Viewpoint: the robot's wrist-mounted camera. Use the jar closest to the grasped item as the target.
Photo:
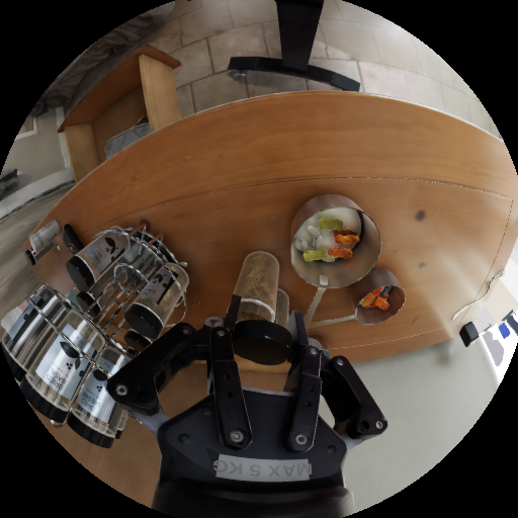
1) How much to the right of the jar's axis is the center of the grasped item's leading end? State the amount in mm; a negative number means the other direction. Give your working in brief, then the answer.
Leading end at (261, 336), jar at (250, 317)
Gap along the axis ≈ 28.1 mm
Pushed straight on, it lands at (265, 307)
Its miss has a component of 13.1 px to the right
Scale that way ≈ 1.17 px/mm
Offset = 13.1 / 1.17 = 11.2 mm
So: 11.2
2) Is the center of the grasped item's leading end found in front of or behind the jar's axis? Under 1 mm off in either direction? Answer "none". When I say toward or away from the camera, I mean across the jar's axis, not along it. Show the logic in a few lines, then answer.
Leading end at (261, 336), jar at (250, 317)
Gap along the axis ≈ 28.1 mm
Pushed straight on, it lands at (265, 307)
Its miss has a component of 11.9 px toward the viewer
Scale that way ≈ 0.72 px/mm
Offset = 11.9 / 0.72 = 16.5 mm
So: in front
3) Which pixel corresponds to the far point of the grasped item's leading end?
(258, 348)
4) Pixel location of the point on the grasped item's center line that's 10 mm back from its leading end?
(259, 348)
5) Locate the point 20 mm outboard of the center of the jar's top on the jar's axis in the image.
(246, 335)
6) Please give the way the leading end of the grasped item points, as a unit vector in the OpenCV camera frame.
[0.15, -0.61, 0.77]
